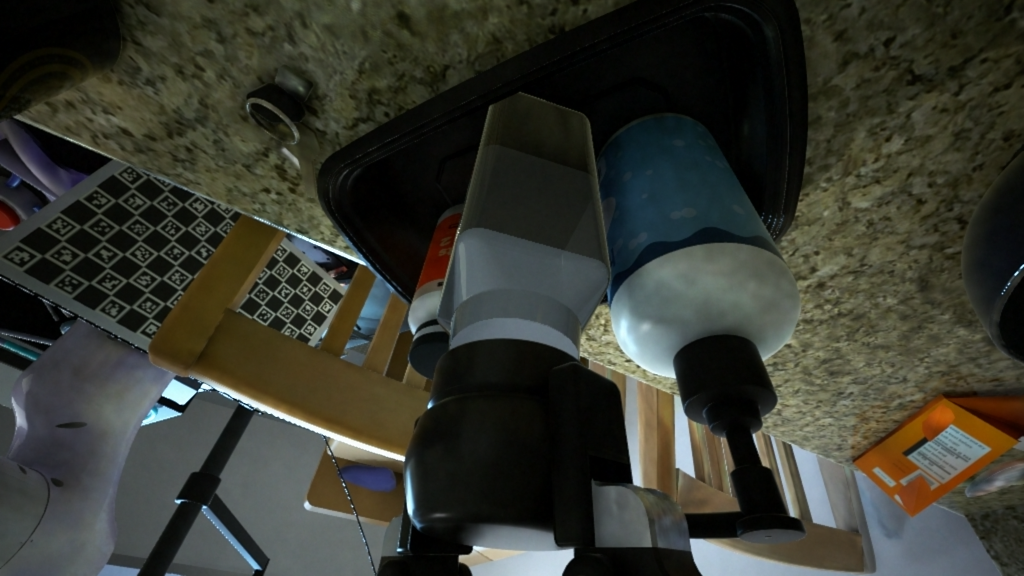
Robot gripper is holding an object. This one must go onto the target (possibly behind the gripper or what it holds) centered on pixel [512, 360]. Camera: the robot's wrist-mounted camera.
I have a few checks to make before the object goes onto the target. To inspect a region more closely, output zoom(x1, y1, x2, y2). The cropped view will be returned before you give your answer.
zoom(340, 266, 650, 576)
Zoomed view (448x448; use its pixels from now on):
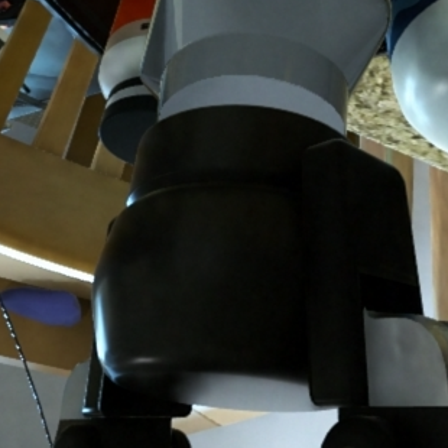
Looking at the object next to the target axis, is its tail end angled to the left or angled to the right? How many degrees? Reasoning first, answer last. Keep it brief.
Leading end at (249, 162)
30 mm back along its center line: (236, 314)
If it were straight, that would be at (236, 310)
The difference has a component of 0.0 px to the left
At about 5.59 px/mm, that's 0.0 / 5.59 = 0.0 mm
Its tail end leans asin(0.0 / 30) = 0° that way
Answer: 0 degrees
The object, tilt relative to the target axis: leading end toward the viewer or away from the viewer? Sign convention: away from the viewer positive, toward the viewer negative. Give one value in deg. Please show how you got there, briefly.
Leading end at (249, 162)
30 mm back along its center line: (236, 314)
If it were straight, that would be at (236, 310)
The difference has a component of 3.8 px away from the viewer
At about 1.87 px/mm, that's 3.8 / 1.87 = 2.0 mm
Its tail end leans asin(2.0 / 30) = 4° that way, so its leading end points toward the viewer
Answer: -4
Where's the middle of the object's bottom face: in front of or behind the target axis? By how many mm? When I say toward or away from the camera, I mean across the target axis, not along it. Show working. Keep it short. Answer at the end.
Leading end at (249, 162), target at (249, 136)
Gap along the axis ≈ 6.4 mm
Pushed straight on, it lands at (251, 136)
Its miss has a component of 0.4 px toward the viewer
Scale that way ≈ 2.51 px/mm
Offset = 0.4 / 2.51 = 0.2 mm
Answer: in front, 0.2 mm
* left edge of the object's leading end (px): (139, 152)
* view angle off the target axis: 57 degrees
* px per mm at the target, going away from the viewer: 2.5
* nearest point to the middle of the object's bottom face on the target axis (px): (247, 162)
